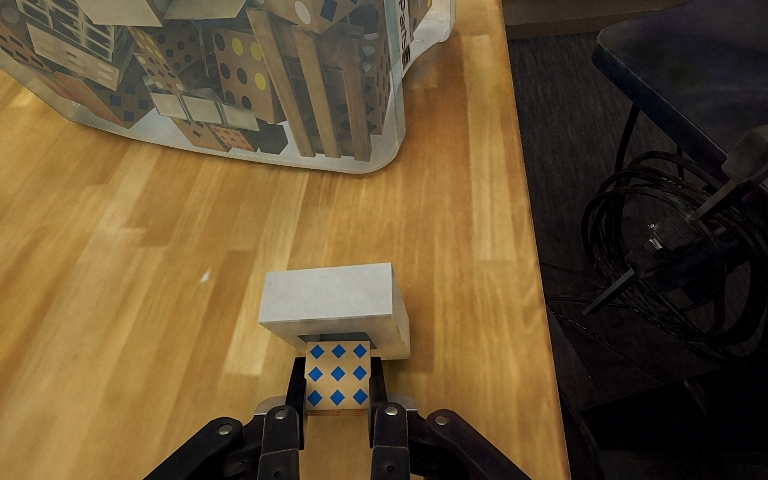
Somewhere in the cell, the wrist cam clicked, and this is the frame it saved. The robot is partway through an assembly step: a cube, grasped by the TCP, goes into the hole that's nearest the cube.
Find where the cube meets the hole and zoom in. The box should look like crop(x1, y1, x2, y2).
crop(260, 270, 420, 430)
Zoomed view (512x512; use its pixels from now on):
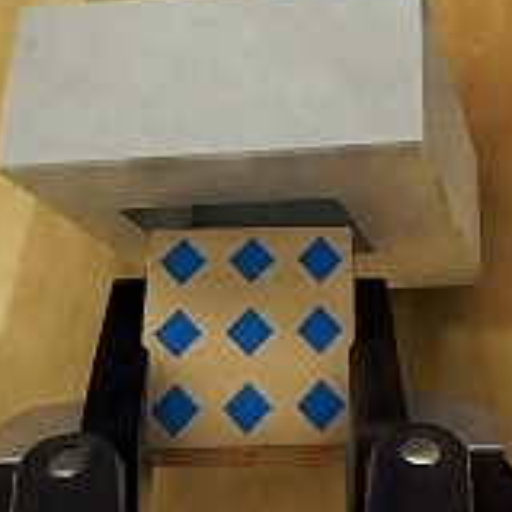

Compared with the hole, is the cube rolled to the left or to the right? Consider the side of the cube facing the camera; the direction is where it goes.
Right
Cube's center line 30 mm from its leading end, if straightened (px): (244, 454)
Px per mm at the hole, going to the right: 6.3

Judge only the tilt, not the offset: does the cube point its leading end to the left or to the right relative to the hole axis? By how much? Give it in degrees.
Left, 0.1°

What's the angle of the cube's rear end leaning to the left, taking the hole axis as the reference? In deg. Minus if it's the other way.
-0.1
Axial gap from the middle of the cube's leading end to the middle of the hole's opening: 2.2 mm
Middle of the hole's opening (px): (254, 232)
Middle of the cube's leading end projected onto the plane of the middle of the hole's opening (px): (255, 233)
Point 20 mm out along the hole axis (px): (247, 365)
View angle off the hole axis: 75.3°

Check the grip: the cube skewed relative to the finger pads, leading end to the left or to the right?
Right
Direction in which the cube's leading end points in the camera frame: [-0.01, -0.86, 0.50]
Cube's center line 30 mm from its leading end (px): (244, 454)
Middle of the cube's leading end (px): (255, 247)
